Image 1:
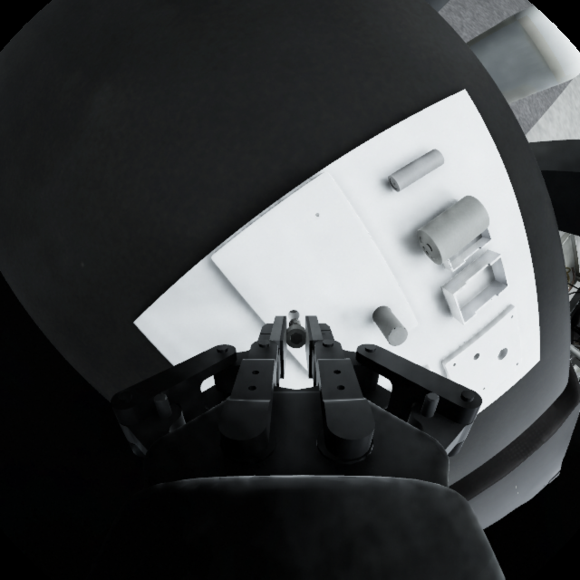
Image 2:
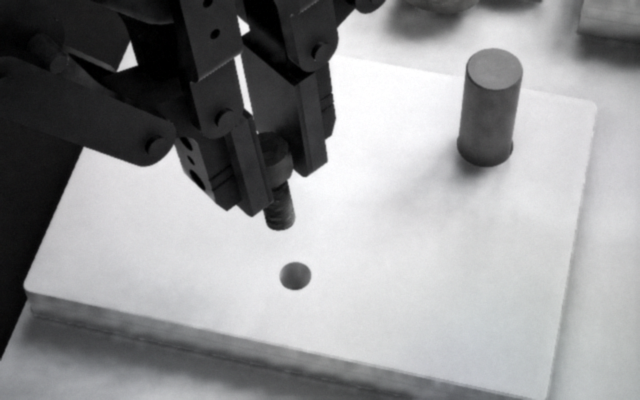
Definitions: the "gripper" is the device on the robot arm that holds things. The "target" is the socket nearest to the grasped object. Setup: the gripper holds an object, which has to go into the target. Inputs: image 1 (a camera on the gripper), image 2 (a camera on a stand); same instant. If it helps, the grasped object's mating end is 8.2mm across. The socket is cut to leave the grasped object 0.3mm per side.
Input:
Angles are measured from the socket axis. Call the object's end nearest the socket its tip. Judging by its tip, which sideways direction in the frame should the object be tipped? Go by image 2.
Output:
Left
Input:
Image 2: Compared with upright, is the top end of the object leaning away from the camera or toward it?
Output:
away
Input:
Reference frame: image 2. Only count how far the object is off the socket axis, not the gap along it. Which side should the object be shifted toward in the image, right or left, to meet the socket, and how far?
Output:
Right, 2.5 mm
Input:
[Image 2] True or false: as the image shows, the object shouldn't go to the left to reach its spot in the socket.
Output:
True
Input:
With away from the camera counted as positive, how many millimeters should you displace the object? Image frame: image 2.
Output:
-3.9 mm
